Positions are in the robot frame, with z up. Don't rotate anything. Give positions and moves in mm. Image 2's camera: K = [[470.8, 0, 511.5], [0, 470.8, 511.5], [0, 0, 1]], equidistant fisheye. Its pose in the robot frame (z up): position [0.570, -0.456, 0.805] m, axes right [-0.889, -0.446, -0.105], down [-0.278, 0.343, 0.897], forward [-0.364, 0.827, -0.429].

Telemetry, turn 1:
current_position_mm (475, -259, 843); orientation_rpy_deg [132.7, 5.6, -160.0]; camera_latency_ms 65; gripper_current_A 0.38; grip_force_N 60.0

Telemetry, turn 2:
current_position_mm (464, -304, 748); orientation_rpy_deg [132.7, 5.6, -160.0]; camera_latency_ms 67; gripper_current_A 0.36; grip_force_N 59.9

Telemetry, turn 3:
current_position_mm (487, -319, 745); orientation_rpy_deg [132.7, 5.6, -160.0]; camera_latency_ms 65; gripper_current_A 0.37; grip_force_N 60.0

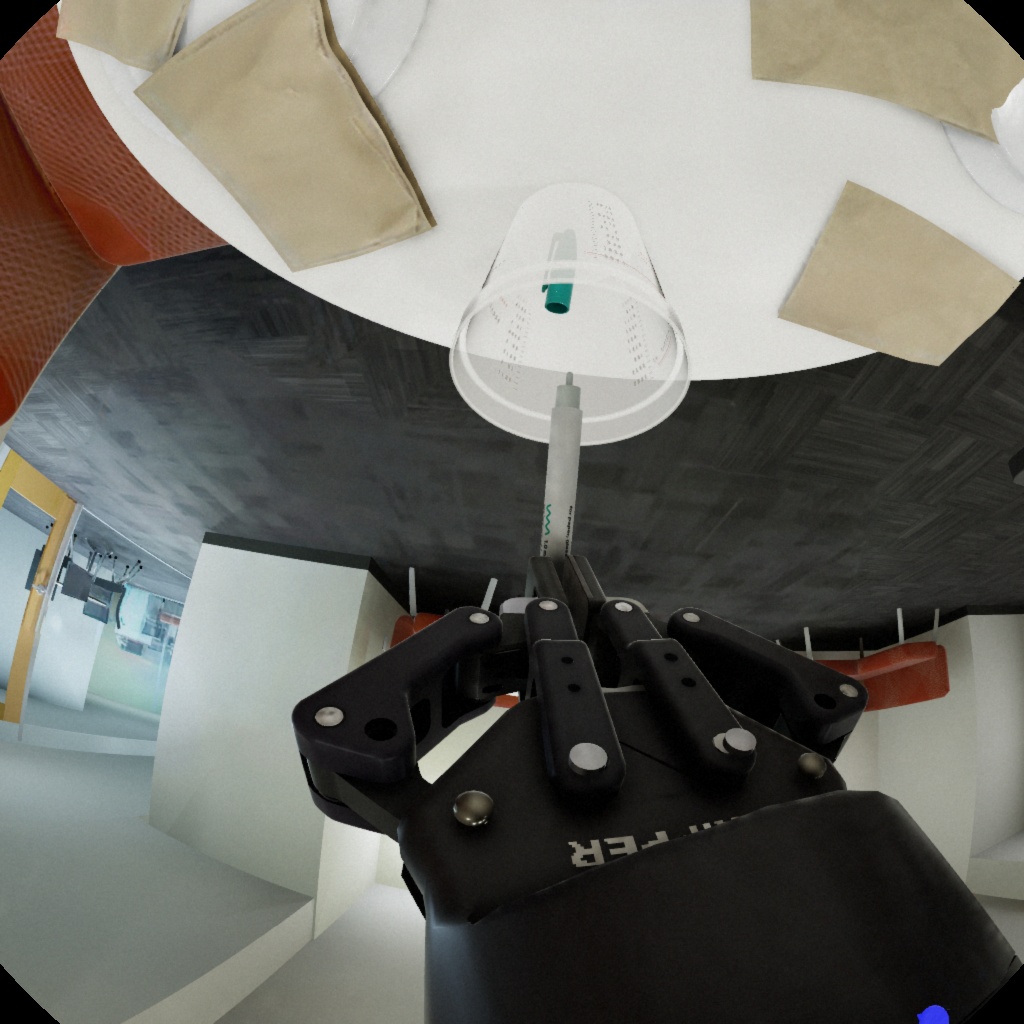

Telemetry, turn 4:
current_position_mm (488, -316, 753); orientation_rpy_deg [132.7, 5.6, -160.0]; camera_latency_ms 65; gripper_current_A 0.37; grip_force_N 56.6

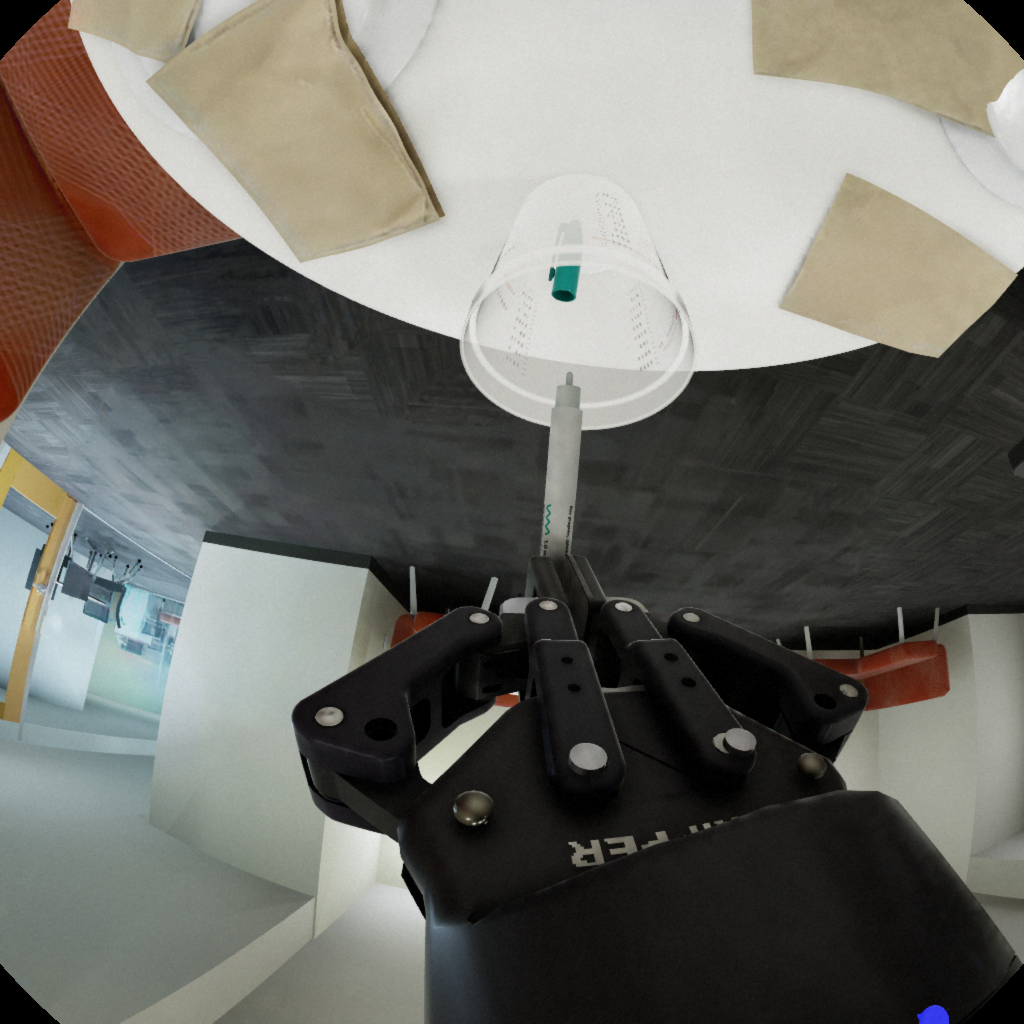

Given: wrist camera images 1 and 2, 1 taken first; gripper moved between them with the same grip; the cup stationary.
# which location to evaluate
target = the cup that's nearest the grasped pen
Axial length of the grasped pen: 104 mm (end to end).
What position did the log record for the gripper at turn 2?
(464, -304, 748)
